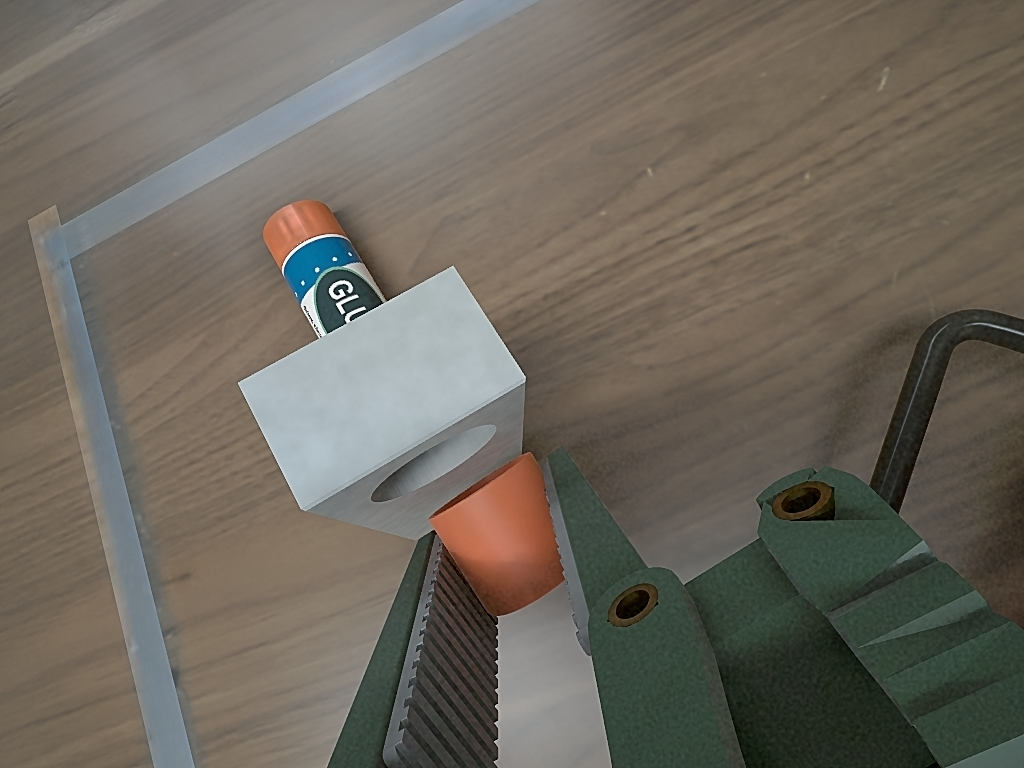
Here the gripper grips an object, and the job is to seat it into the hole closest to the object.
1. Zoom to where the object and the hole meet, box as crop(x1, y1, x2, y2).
crop(320, 340, 640, 660)
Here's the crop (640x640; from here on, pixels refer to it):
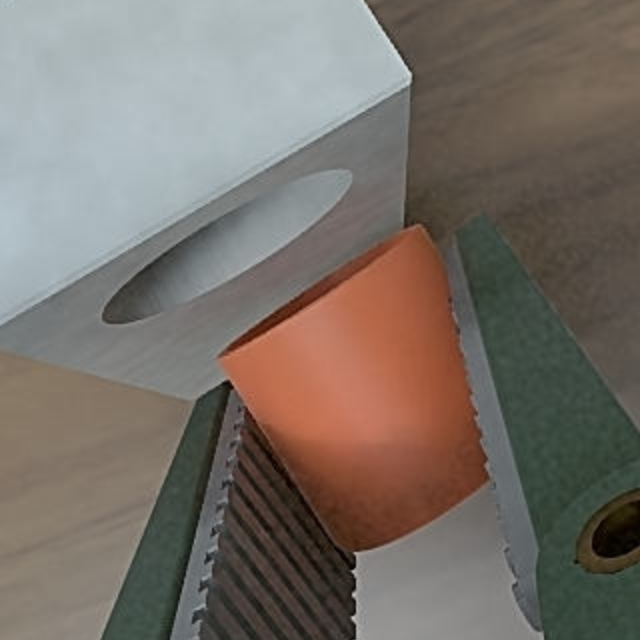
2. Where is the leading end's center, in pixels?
(319, 289)
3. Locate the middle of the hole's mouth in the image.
(231, 248)
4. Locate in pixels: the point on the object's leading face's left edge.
(215, 357)
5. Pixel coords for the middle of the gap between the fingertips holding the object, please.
(394, 394)
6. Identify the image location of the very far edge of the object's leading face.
(313, 285)
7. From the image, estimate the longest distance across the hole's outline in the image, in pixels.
288 px
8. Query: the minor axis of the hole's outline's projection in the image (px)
59 px
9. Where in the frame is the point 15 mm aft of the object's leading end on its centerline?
(391, 401)
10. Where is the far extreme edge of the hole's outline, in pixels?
(247, 269)
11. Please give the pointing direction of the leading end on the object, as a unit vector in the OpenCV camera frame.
[-0.54, -0.84, 0.05]
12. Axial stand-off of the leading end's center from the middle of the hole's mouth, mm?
5.4 mm
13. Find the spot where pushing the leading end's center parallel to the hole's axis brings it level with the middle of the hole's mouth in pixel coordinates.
(295, 248)
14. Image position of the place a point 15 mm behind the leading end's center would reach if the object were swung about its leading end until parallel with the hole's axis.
(388, 405)
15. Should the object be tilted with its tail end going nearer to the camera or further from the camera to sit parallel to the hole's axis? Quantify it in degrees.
nearer, 12 degrees
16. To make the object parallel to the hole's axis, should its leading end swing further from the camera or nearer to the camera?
further
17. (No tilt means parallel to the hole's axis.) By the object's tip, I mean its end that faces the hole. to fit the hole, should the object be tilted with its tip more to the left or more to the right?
right
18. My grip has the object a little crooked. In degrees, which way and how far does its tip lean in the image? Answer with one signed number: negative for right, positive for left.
2°
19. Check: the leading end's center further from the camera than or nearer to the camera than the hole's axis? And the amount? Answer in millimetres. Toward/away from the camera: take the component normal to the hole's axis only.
further, 18.1 mm
